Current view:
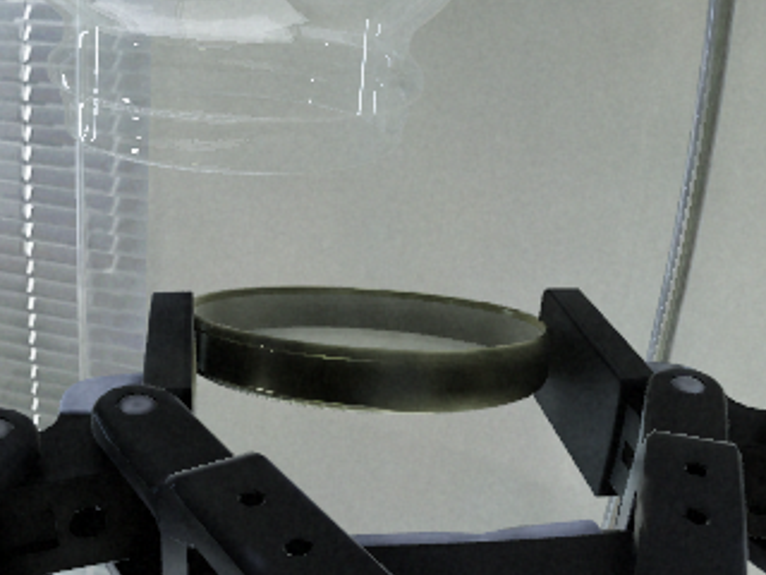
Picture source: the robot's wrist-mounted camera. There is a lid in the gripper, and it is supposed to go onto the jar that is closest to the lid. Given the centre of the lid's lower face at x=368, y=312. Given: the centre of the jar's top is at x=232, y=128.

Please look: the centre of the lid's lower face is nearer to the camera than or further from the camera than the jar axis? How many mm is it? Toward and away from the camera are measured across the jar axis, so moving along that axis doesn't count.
Nearer, 1.7 mm
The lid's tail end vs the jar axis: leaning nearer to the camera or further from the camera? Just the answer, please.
Nearer
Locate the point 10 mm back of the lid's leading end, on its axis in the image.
x=364, y=366
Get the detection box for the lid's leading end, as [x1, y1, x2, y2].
[182, 285, 552, 350]
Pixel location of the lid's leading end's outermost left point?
x=184, y=301
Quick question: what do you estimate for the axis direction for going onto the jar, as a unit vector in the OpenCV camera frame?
[0.04, -0.94, -0.33]
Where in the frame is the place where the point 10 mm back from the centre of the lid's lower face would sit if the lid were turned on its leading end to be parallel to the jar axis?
x=362, y=361
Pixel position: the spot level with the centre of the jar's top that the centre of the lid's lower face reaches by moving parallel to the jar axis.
x=386, y=141
